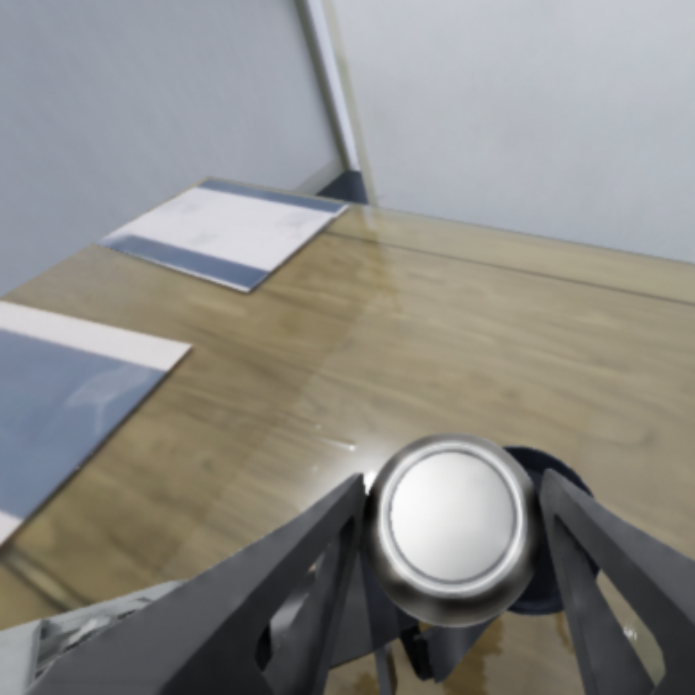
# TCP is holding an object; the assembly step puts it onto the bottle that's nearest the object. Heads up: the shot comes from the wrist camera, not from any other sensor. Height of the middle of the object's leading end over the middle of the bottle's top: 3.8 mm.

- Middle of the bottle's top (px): (522, 518)
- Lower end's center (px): (451, 517)
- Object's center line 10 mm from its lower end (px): (451, 511)
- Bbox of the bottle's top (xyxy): [443, 445, 606, 615]
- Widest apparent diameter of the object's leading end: 189 px
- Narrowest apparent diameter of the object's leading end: 175 px
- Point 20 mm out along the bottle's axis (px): (532, 506)
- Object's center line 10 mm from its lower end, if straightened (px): (451, 511)

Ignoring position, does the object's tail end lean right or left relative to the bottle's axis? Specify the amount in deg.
Right, 1°

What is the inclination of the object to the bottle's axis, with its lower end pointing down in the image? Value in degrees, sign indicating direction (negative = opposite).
1

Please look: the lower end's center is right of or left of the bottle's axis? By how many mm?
Left, 26.1 mm
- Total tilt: 2°
